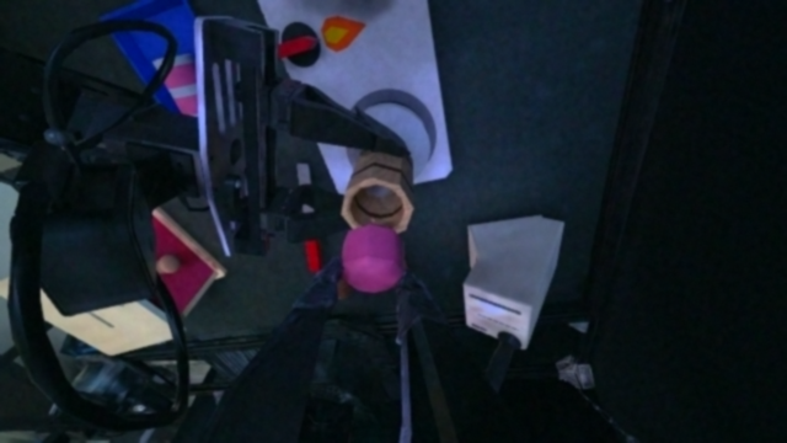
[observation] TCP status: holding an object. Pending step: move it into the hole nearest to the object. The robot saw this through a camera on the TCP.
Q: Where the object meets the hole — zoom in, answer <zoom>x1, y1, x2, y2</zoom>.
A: <zoom>290, 110, 530, 350</zoom>
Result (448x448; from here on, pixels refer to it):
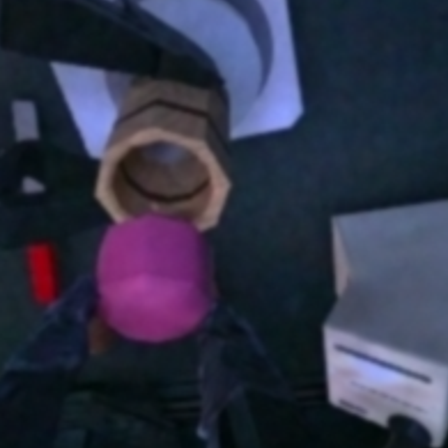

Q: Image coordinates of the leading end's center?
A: x=157, y=235

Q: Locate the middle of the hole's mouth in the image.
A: x=162, y=189

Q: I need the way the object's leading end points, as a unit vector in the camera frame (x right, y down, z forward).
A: [0.01, -0.78, 0.63]

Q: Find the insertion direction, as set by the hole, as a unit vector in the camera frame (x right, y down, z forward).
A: [0.05, -0.58, 0.81]

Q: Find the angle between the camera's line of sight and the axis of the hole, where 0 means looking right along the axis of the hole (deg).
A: 34

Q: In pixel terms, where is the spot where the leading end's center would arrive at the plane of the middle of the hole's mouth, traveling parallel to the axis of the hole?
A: x=169, y=164

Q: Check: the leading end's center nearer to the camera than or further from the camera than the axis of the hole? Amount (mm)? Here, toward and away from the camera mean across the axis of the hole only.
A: 10 mm nearer

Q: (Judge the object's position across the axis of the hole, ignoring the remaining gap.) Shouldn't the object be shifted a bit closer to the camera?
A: No

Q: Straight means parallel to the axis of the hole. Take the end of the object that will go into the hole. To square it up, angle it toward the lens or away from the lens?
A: Away from the lens

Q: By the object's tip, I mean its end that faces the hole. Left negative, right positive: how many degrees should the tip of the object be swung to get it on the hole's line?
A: 5°

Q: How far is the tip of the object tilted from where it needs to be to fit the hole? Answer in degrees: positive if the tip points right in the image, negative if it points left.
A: -5°

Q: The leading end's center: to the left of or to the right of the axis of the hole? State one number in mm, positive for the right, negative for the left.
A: +1

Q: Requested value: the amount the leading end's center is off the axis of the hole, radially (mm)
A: 10
